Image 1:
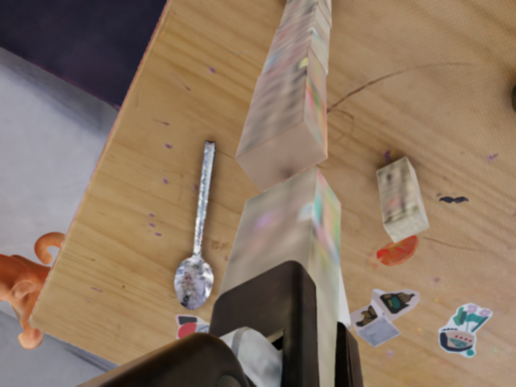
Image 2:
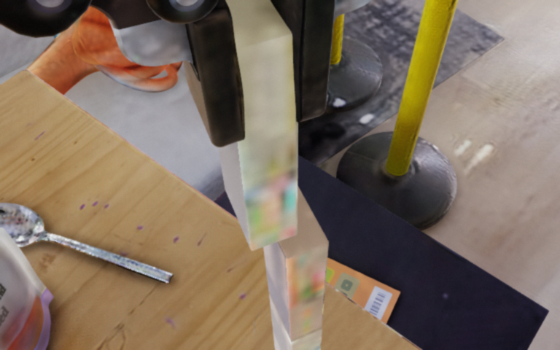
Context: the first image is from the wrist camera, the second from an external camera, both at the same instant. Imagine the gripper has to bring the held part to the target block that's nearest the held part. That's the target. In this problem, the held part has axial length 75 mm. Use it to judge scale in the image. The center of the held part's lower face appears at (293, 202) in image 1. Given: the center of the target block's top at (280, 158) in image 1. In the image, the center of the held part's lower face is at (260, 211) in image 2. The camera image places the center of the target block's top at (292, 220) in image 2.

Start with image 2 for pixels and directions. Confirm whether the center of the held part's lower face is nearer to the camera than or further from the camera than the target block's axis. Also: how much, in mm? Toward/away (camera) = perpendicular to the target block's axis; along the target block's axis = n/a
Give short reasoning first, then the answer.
Image 2: leading end at (260, 211), target block at (292, 220)
Image 1: leading end at (293, 202), target block at (280, 158)
Let g be the gap along the axis, d the offset away from image 2's camera, and s the offset to the right in image 2
s ≈ -10.0 mm
In image 2 it looks 2.9 mm out along the axis: 0.52 g + 0.85 d + 0.05 s = 2.9
In image 1 it looks 5.7 mm across the axis (right is positive): -0.93 d - 0.36 s = 5.7
Solving: g = 10.2 mm, d = -2.3 mm
Final answer: Nearer, 2.3 mm
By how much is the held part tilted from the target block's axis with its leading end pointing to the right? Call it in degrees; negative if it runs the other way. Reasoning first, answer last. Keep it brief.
Leading end at (260, 211)
50 mm back along its center line: (249, 96)
If it were straight, that would be at (247, 98)
The difference has a component of 2.1 px to the right
At about 4.2 px/mm, that's 2.1 / 4.2 = 0.5 mm
Its rear end leans asin(0.5 / 50) = 1° that way, so its leading end points to the left
Final answer: -1
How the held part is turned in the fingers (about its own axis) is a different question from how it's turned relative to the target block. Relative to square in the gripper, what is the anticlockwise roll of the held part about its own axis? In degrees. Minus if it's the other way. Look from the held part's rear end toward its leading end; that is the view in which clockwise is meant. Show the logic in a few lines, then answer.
Across its leading end, its midline runs from (237, 219) to (282, 203)
Square in the fingers, that would run from (237, 219) to (282, 203)
So it's rolled about 0°
Final answer: 0
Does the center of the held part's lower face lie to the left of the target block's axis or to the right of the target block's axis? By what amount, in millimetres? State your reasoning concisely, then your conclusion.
Leading end at (260, 211), target block at (292, 220)
Gap along the axis ≈ 10.0 mm
Pushed straight on, it lands at (262, 228)
Its miss has a component of 30.8 px to the left
Scale that way ≈ 3.06 px/mm
Offset = 30.8 / 3.06 = 10.1 mm
Final answer: Left, 10.1 mm
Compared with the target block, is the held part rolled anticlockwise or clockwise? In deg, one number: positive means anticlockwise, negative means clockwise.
-1
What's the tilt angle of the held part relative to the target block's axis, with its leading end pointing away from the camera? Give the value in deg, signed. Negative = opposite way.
-1
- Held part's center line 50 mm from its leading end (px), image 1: (276, 320)
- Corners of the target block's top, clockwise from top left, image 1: (233, 158), (302, 119), (328, 159), (260, 194)
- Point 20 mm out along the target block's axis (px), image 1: (275, 192)
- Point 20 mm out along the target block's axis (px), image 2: (291, 185)
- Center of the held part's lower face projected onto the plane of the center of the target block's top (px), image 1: (294, 185)
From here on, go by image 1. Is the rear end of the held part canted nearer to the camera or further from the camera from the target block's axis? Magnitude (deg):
0°
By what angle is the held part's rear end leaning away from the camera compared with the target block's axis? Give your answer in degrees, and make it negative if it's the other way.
0
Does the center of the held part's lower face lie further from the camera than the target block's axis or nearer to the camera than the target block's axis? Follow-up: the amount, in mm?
Further, 8.8 mm
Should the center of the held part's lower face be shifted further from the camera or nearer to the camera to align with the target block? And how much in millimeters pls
Nearer, 8.8 mm
